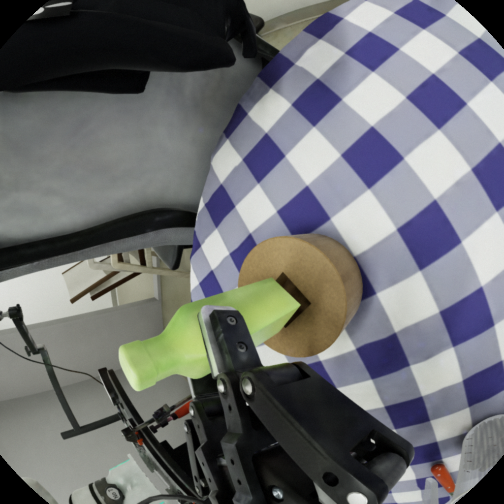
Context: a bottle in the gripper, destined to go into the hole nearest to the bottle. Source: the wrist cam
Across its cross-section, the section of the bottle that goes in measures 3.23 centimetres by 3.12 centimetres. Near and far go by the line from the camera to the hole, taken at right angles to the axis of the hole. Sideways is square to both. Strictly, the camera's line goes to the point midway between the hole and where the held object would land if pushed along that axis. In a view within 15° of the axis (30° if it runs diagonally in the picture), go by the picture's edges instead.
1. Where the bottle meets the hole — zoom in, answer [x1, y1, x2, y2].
[120, 180, 370, 430]
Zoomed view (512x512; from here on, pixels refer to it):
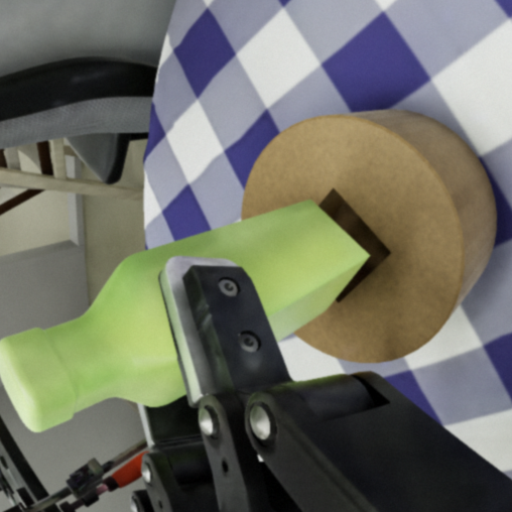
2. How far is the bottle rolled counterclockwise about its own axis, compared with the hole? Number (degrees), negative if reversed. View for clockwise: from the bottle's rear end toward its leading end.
6
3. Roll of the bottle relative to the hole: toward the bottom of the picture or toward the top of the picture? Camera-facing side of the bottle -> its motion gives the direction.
up
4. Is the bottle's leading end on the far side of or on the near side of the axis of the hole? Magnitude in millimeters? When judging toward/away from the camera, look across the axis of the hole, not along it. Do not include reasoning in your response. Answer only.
2.5 mm to the far side
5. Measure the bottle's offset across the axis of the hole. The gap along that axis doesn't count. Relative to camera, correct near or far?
Near
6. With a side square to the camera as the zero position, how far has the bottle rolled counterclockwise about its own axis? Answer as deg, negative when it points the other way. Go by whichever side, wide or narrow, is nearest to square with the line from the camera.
21
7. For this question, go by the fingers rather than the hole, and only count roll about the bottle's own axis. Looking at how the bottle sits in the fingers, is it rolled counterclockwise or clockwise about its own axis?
counterclockwise
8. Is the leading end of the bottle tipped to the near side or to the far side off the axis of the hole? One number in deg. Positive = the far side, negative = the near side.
0
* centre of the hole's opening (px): (336, 247)
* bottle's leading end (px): (322, 254)
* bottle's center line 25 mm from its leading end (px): (281, 275)
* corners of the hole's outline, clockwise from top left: (333, 187), (391, 252), (338, 303), (288, 242)
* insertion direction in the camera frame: [0.64, -0.11, 0.76]
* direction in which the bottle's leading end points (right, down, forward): [0.64, -0.11, 0.76]
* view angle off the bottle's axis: 38°
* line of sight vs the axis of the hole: 37°
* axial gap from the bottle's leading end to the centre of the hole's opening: 6.6 mm
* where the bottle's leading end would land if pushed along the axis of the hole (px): (331, 249)
